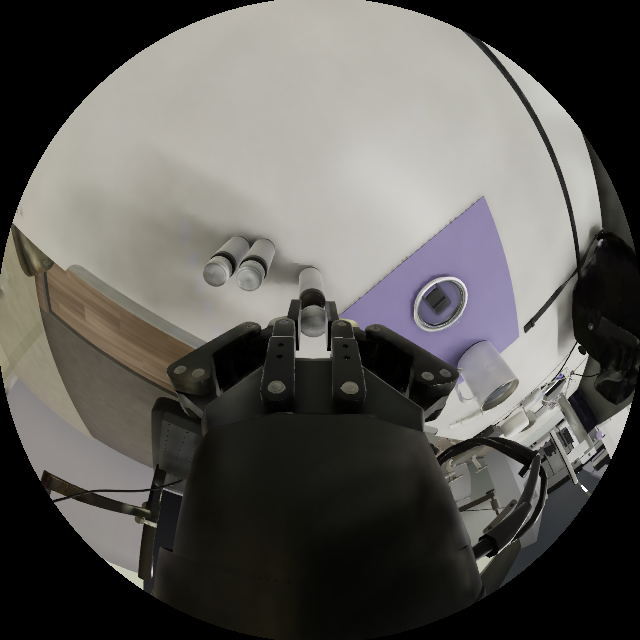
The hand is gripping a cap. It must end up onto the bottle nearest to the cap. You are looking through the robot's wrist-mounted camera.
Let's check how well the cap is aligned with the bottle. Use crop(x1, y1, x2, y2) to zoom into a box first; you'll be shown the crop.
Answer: crop(270, 270, 370, 370)
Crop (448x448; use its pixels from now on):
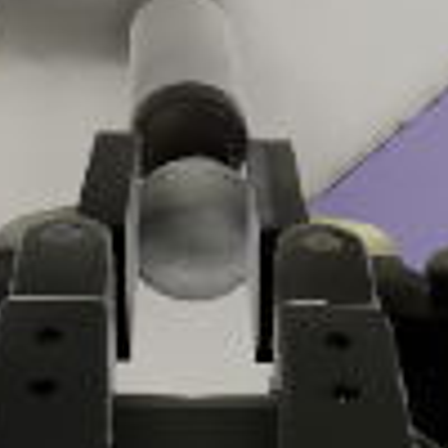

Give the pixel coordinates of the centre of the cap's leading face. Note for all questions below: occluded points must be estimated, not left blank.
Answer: (194, 208)

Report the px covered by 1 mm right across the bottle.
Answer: 5.3

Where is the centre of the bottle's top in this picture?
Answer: (190, 173)

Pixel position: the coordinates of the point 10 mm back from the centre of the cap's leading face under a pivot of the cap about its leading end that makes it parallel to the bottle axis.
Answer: (197, 241)

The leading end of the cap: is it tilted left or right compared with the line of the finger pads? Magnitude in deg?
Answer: 0°

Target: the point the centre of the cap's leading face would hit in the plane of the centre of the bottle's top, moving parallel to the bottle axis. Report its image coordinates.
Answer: (191, 164)

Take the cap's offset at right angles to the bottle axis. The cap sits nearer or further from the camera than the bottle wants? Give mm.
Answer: Nearer, 2 mm.

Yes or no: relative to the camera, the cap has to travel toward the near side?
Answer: No

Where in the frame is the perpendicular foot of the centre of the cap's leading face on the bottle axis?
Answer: (194, 217)

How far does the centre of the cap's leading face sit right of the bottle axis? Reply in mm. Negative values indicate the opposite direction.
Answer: 0

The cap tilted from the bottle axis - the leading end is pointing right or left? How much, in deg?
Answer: 3° right

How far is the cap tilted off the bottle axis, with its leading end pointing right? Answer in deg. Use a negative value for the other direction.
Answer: 3

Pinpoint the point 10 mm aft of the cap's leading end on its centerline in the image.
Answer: (194, 243)
